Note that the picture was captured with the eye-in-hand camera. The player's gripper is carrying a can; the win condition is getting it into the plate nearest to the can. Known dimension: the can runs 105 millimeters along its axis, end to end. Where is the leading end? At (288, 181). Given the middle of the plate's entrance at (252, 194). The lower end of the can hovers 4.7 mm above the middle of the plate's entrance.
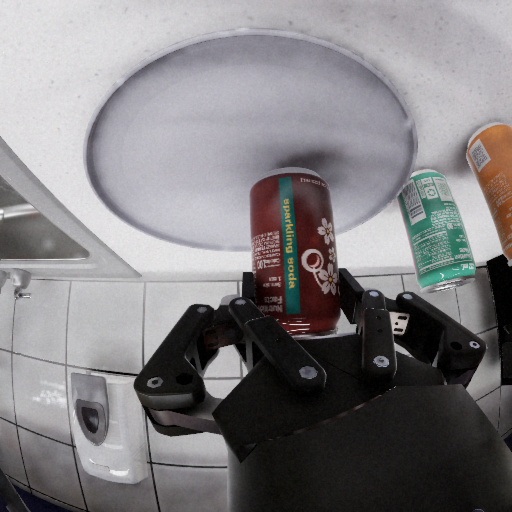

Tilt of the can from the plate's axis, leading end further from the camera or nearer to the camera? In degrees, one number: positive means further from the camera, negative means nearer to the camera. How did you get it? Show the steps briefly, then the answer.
Leading end at (288, 181)
50 mm back along its center line: (293, 250)
If it were straight, that would be at (296, 246)
The difference has a component of 4.8 px further from the camera
At about 0.55 px/mm, that's 4.8 / 0.55 = 8.7 mm
Its back end leans asin(8.7 / 50) = 10° that way, so its leading end points nearer to the camera
Answer: -10
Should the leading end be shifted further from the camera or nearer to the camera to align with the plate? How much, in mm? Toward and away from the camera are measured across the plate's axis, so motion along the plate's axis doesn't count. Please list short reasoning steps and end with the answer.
Leading end at (288, 181), plate at (252, 194)
Gap along the axis ≈ 4.7 mm
Pushed straight in, it lands at (288, 176)
Its miss has a component of 15.0 px nearer to the camera
Scale that way ≈ 0.74 px/mm
Offset = 15.0 / 0.74 = 20.3 mm
Answer: Further, 20.3 mm
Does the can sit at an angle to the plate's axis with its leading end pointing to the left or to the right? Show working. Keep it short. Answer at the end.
Leading end at (288, 181)
50 mm back along its center line: (293, 250)
If it were straight, that would be at (296, 246)
The difference has a component of 2.3 px to the left
At about 1.52 px/mm, that's 2.3 / 1.52 = 1.5 mm
Its back end leans asin(1.5 / 50) = 2° that way, so its leading end points to the right
Answer: Right
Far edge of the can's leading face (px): (287, 194)
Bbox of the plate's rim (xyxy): [86, 36, 414, 251]
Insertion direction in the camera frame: [-0.05, -0.94, 0.33]
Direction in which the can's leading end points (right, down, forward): [-0.03, -0.99, 0.16]
